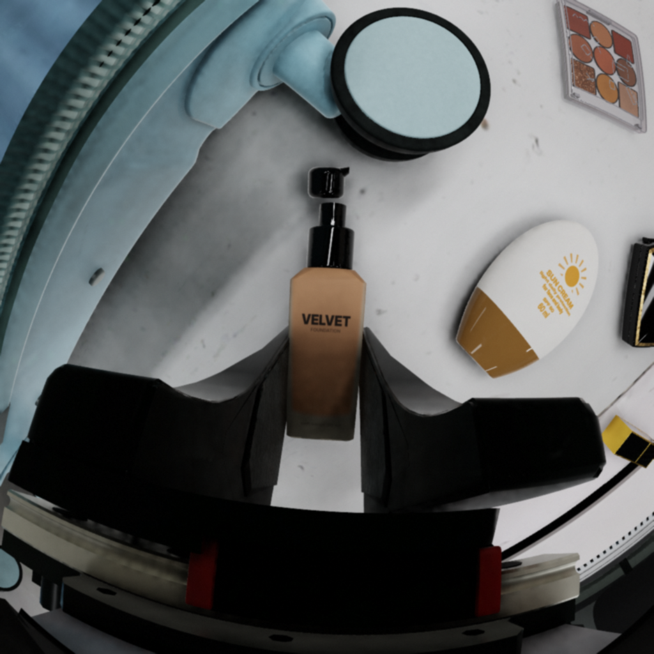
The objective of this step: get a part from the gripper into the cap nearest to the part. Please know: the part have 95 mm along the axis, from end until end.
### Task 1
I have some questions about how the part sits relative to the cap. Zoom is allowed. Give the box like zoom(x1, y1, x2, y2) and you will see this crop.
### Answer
zoom(270, 170, 390, 290)
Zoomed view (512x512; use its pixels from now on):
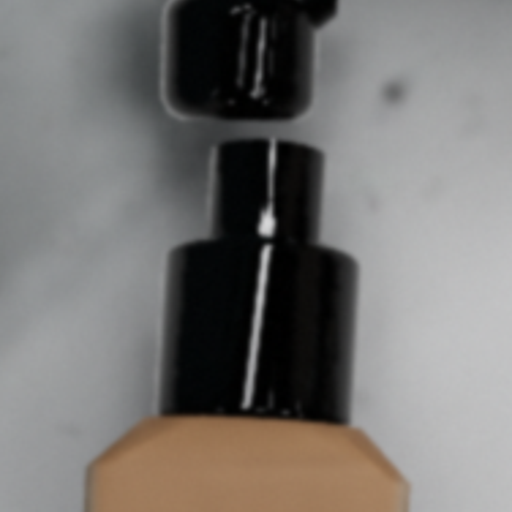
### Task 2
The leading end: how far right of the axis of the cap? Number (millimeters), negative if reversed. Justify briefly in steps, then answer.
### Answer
Leading end at (269, 154), cap at (237, 119)
Gap along the axis ≈ 3.3 mm
Pushed straight in, it lands at (270, 120)
Its miss has a component of 32.5 px right
Scale that way ≈ 10.31 px/mm
Offset = 32.5 / 10.31 = 3.2 mm
Answer: 3.2
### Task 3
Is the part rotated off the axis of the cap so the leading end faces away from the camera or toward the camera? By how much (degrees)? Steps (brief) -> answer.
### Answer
If it were straight, the part would be seen about 91° from end-on
It's seen about 75° from end-on
Its tail end leans 91 - 75 = 16° toward the camera, so its leading end points away from the camera
Answer: away, 16°
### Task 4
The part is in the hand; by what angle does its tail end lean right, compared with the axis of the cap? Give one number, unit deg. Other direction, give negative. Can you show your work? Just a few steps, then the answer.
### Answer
Leading end at (269, 154)
30 mm back along its center line: (252, 457)
If it were straight, that would be at (260, 450)
The difference has a component of 8.2 px left
At about 10.13 px/mm, that's 8.2 / 10.13 = 0.8 mm
Its tail end leans asin(0.8 / 30) = 2° that way, so its leading end points right
Answer: -2
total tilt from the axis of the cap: 16°
